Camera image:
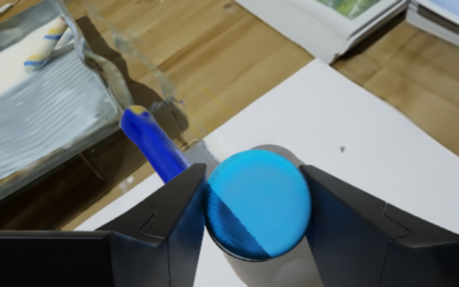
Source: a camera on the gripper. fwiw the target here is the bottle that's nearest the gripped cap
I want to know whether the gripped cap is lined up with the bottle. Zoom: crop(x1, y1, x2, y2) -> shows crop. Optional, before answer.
crop(160, 57, 390, 287)
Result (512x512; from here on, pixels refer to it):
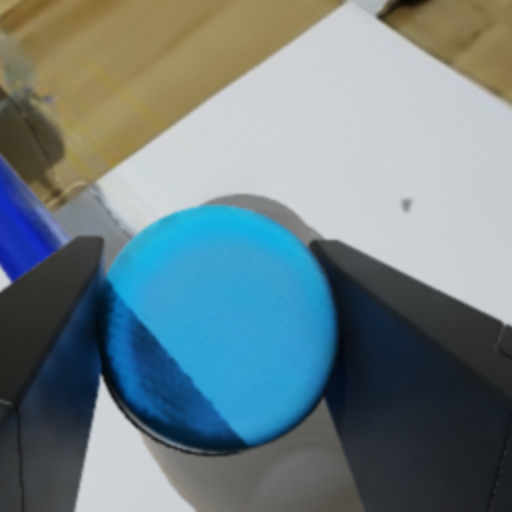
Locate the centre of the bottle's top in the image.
(237, 261)
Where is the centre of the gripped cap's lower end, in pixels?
(206, 339)
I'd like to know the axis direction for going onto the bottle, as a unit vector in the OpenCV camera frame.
[0.20, 0.52, 0.83]
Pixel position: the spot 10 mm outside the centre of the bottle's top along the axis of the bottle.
(230, 232)
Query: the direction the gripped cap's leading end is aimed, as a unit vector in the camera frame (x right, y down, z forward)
[-0.05, 0.33, 0.94]
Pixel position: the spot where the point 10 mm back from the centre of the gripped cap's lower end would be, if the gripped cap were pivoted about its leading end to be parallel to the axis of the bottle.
(195, 312)
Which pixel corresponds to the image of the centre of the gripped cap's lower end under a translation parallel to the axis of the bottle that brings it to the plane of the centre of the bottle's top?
(214, 358)
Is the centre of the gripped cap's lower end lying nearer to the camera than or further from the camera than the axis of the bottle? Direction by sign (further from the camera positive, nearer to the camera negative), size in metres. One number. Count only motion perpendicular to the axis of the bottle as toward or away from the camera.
-0.0146
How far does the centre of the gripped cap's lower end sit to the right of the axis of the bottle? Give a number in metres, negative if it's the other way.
-0.0081
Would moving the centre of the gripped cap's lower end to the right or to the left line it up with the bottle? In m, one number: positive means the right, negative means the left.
0.0081
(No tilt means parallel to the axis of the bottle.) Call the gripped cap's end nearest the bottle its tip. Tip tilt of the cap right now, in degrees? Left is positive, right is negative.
+11°
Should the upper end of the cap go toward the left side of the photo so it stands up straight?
Yes
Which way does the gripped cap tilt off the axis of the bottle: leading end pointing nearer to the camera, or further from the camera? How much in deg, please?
16° further
